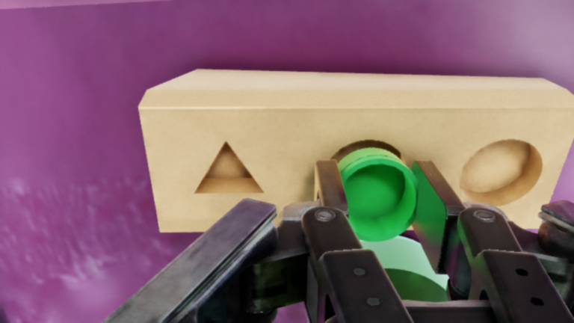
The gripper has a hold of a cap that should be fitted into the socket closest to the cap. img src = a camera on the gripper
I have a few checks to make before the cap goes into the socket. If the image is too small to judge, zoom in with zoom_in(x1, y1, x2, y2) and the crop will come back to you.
zoom_in(270, 60, 450, 240)
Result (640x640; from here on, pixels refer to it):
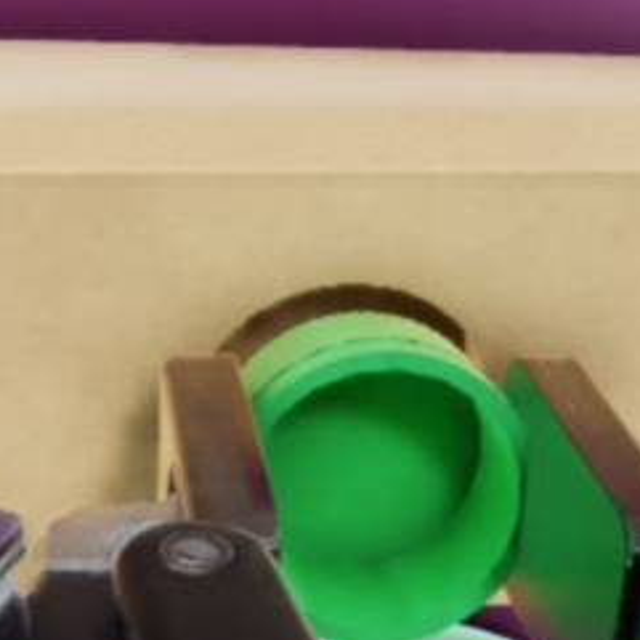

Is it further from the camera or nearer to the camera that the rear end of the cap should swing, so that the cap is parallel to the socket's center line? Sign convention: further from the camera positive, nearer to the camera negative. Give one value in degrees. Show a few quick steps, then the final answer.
If it were straight, the cap would be seen about 37° from end-on
It's seen about 22° from end-on
Its rear end leans 37 - 22 = 15° nearer to the camera, so its leading end points further from the camera
So: 15

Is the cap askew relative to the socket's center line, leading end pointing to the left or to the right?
Left
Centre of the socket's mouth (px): (339,411)
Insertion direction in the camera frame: [-0.03, -0.55, 0.84]
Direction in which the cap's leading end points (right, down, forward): [-0.02, -0.29, 0.96]
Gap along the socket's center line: 5.9 mm
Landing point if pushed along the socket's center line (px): (341,411)
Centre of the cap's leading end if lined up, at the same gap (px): (348,444)
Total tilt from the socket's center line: 16 deg
